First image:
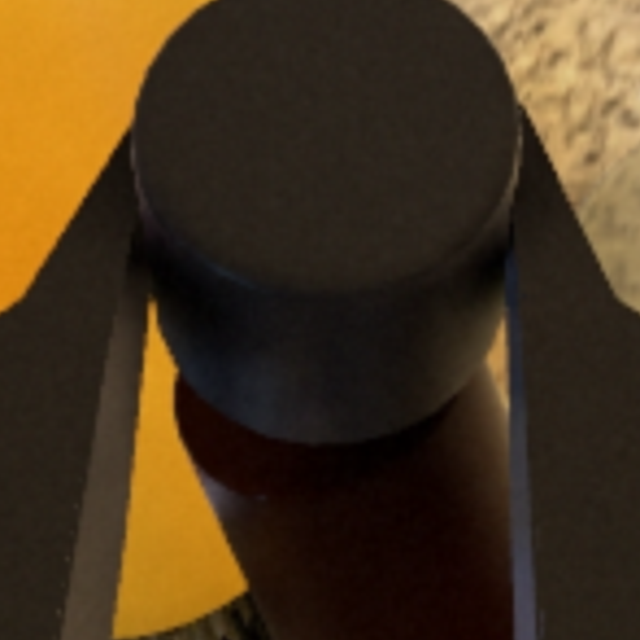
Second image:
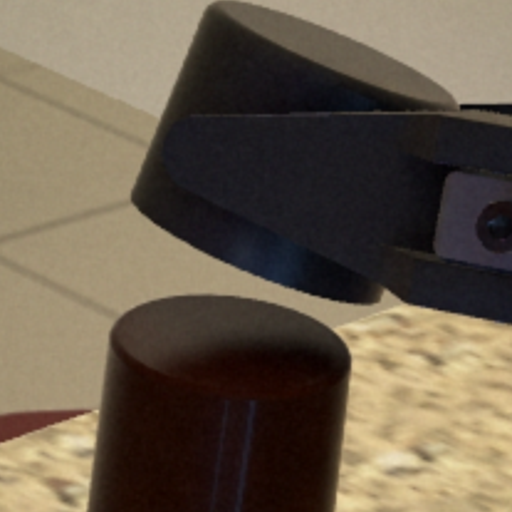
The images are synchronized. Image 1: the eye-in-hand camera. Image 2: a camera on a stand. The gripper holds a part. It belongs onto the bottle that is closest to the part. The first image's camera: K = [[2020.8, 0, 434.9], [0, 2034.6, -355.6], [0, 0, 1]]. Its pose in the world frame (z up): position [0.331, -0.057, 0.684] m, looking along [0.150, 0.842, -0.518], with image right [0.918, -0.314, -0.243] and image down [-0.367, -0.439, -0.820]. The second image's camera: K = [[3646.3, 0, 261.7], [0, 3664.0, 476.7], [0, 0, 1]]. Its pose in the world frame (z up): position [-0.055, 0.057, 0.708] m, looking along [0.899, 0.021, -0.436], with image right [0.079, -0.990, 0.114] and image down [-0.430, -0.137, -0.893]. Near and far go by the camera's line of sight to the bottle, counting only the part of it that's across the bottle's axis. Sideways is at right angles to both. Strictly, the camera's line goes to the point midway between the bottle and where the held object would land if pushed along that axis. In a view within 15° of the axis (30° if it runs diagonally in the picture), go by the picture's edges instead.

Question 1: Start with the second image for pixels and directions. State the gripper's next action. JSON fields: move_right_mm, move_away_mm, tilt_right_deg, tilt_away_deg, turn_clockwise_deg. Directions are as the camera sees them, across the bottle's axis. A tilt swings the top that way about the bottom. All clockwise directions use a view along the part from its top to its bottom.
{"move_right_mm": -1.5, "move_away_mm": -3.8, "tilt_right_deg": -15, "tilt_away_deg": -10, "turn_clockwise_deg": 0}
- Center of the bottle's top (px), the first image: (318, 355)
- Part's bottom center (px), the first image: (330, 271)
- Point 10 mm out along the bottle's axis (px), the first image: (287, 282)
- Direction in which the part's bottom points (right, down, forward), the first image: [-0.02, 0.73, 0.68]
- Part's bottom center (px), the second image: (256, 246)
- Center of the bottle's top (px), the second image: (231, 341)
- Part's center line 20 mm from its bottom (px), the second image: (323, 83)
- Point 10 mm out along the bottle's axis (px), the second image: (241, 260)
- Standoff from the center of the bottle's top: 10.4 mm
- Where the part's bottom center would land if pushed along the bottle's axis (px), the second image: (246, 329)
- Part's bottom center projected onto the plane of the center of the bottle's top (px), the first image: (362, 348)
